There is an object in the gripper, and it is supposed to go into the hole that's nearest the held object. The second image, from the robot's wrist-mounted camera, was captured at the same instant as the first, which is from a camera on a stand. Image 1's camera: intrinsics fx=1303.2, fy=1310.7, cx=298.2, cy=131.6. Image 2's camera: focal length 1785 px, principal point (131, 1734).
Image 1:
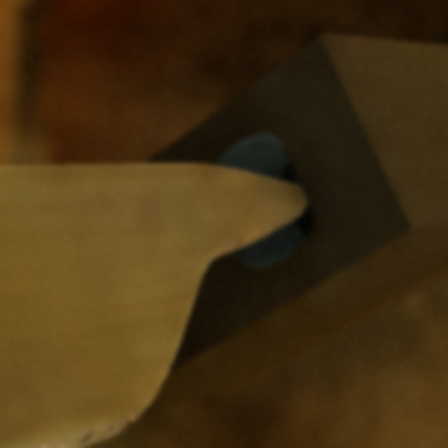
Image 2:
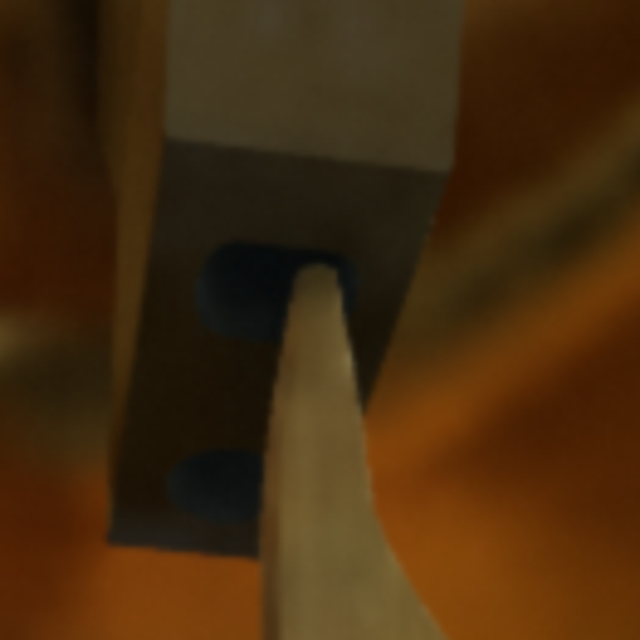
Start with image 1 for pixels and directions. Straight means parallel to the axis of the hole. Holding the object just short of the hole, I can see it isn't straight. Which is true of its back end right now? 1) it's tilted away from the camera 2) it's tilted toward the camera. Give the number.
2
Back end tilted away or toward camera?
toward
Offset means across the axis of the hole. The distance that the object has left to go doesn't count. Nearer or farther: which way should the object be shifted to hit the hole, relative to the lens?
Farther
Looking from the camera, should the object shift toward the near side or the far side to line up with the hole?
Far side
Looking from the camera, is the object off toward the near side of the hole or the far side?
Near side
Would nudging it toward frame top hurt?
No
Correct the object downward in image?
No
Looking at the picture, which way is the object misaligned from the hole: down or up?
Down
